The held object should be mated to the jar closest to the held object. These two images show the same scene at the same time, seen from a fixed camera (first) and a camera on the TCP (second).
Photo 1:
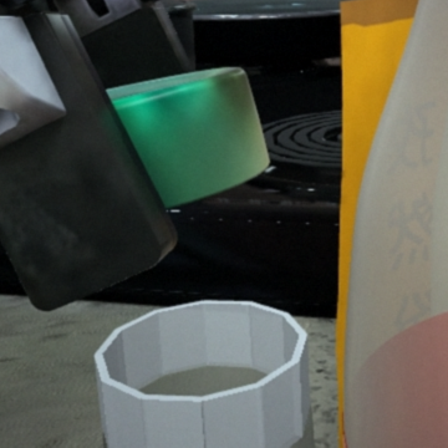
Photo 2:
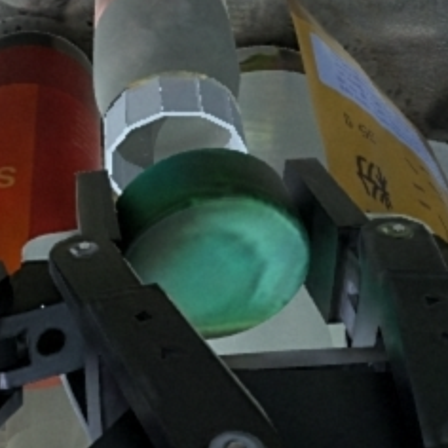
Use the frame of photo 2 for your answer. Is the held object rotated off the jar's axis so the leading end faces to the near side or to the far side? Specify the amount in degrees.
Far side, 10°
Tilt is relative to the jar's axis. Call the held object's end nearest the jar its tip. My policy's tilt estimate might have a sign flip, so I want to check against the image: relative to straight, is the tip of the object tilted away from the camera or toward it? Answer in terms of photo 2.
The tip is tilted away from the camera.
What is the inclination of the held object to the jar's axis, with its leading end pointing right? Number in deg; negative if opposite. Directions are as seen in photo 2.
-5
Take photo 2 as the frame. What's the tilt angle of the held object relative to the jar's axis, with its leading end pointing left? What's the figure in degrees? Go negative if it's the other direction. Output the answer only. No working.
+5
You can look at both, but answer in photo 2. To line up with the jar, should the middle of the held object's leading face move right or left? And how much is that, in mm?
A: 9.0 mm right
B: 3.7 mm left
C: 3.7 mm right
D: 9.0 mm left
B
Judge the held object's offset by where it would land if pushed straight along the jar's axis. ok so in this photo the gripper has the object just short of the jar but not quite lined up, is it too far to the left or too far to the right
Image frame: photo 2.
too far to the right
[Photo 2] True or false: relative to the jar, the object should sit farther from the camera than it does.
True
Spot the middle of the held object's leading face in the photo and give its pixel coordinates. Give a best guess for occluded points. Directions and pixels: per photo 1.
(150, 191)
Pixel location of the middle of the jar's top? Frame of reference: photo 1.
(202, 344)
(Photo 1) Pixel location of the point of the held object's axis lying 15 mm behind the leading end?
(127, 106)
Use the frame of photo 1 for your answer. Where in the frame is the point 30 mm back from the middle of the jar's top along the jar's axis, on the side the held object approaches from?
(190, 179)
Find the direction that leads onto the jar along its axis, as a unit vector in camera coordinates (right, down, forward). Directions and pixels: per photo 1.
[0.03, 0.97, 0.24]
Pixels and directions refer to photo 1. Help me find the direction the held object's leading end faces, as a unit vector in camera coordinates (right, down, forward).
[0.22, 0.96, 0.16]
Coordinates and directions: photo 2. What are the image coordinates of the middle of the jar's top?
(175, 165)
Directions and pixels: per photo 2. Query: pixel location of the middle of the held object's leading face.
(198, 224)
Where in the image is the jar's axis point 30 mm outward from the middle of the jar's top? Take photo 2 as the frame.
(185, 256)
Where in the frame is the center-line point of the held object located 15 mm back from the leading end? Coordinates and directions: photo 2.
(210, 268)
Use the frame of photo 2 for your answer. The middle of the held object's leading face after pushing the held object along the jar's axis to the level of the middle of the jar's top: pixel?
(187, 142)
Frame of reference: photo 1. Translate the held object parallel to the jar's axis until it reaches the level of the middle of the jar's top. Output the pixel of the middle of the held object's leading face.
(162, 337)
